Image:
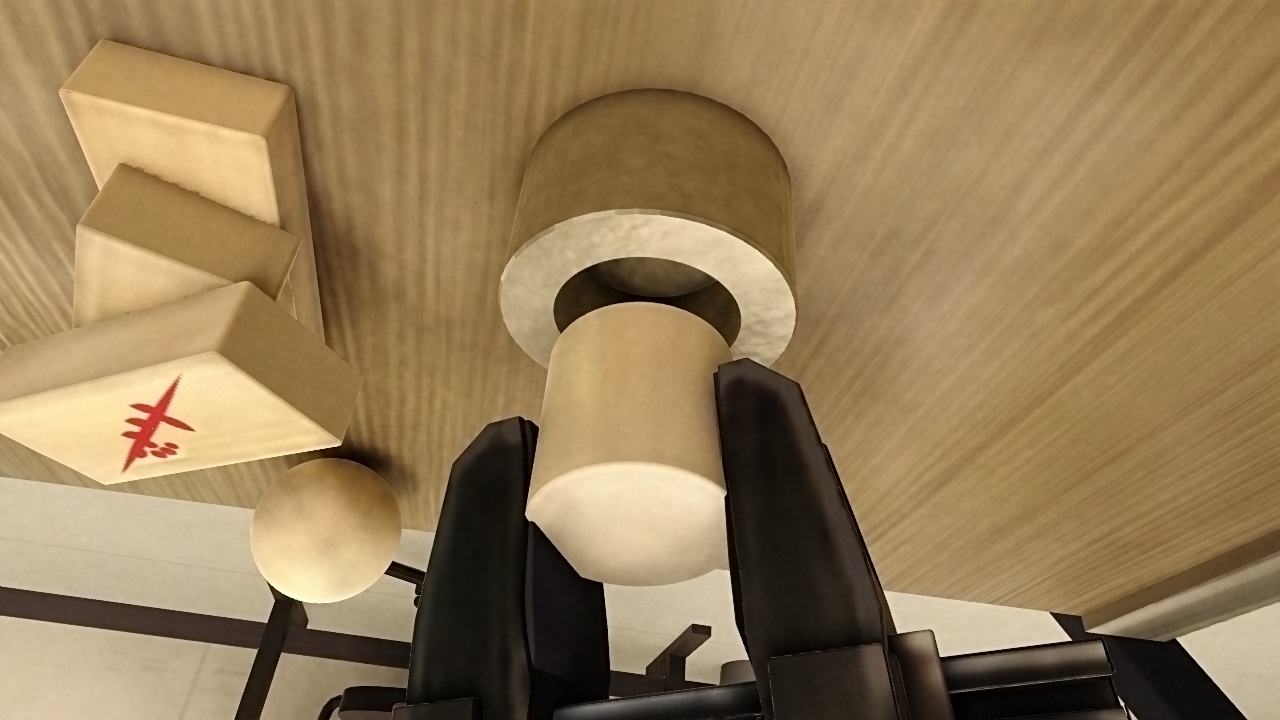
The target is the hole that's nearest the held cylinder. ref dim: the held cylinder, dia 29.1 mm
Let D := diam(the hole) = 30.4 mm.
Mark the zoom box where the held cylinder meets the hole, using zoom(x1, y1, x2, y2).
zoom(380, 160, 840, 620)
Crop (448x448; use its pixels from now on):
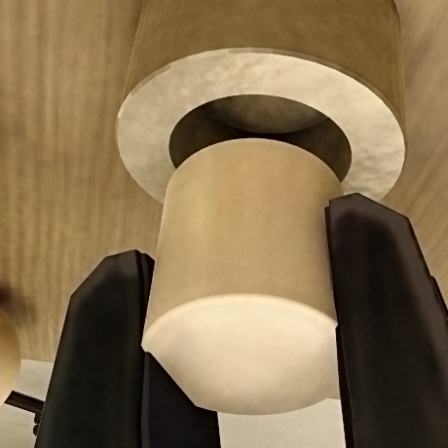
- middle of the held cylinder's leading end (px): [255, 204]
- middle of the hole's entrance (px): [259, 157]
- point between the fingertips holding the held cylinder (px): [250, 259]
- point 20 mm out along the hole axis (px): [251, 260]
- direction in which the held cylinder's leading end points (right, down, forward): [0.03, -0.71, 0.71]
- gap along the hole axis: 8 mm
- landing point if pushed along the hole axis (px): [258, 164]
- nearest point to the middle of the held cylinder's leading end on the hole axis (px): [256, 197]
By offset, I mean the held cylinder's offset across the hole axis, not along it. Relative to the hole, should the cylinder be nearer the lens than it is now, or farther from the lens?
Nearer
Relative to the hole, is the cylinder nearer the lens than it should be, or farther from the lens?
Farther
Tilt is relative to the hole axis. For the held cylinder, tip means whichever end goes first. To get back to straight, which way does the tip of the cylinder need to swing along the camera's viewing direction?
Toward the camera
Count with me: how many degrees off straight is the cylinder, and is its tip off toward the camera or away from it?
10 degrees, away from the camera.
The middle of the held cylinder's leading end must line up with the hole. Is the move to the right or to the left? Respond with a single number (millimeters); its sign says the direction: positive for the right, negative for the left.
0
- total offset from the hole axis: 2 mm
